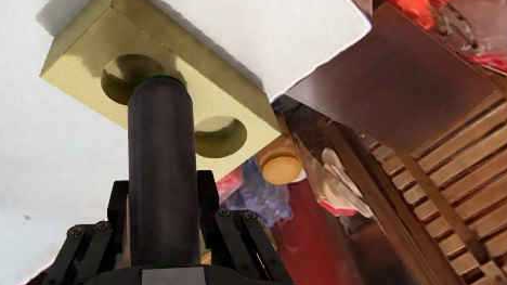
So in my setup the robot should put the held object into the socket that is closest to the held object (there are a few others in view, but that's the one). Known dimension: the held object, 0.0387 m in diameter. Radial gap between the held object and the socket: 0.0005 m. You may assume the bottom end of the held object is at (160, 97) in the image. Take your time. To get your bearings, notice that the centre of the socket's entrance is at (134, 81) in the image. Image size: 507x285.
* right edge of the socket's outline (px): (167, 80)
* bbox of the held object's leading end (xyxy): [131, 74, 187, 119]
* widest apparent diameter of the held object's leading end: 56 px
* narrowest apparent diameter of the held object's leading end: 44 px
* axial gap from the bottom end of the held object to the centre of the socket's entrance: 0.0014 m
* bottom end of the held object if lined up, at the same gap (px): (134, 82)
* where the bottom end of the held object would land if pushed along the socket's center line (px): (160, 96)
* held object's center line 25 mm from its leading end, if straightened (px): (161, 128)
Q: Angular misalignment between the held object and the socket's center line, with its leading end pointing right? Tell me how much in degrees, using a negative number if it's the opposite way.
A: 0
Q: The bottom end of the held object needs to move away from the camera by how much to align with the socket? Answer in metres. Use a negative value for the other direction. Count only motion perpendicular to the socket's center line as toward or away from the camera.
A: -0.0121
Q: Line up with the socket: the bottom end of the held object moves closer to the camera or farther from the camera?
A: closer
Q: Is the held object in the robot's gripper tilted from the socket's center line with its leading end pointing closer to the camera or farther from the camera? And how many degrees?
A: 1° farther
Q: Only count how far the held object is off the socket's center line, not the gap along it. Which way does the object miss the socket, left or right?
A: right
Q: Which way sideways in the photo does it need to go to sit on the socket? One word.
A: left
